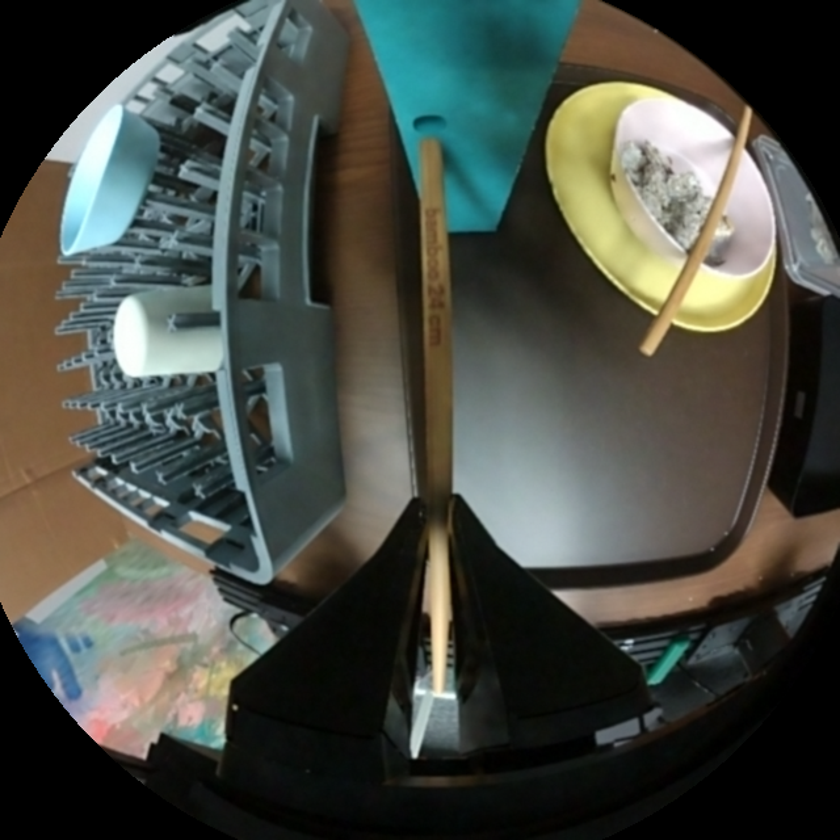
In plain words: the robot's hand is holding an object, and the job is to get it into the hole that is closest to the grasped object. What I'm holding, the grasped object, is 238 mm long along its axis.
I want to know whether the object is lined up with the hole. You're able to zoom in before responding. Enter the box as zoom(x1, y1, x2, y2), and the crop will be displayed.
zoom(350, 80, 490, 220)
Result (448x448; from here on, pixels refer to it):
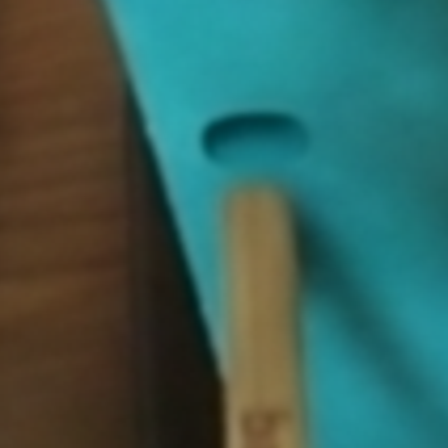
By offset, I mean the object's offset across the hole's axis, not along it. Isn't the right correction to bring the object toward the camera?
Yes
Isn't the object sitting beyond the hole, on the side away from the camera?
Yes
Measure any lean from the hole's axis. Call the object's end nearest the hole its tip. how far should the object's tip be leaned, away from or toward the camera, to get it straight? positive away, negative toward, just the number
-3°
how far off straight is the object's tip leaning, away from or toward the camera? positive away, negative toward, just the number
+3°
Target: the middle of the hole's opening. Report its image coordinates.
(255, 140)
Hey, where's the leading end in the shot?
(256, 196)
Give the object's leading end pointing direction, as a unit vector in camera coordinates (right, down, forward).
[-0.03, -0.98, -0.20]
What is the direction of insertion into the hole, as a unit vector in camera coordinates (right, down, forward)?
[-0.05, -0.97, -0.25]
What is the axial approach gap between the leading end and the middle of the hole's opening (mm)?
1.4 mm
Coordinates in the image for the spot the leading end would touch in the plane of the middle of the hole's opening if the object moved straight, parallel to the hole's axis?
(255, 186)
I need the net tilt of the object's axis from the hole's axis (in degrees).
3°
